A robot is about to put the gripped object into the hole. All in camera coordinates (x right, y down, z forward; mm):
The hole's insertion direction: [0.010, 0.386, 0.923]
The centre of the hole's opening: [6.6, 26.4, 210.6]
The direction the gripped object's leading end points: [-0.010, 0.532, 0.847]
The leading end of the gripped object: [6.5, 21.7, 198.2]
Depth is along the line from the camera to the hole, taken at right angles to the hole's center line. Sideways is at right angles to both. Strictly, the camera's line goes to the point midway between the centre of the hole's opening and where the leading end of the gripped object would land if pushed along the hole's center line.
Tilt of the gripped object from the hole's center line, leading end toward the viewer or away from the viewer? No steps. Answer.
toward
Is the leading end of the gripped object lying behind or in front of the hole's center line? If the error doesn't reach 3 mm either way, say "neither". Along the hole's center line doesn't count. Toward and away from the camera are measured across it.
neither
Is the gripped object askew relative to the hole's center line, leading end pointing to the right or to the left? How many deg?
left, 0.4°
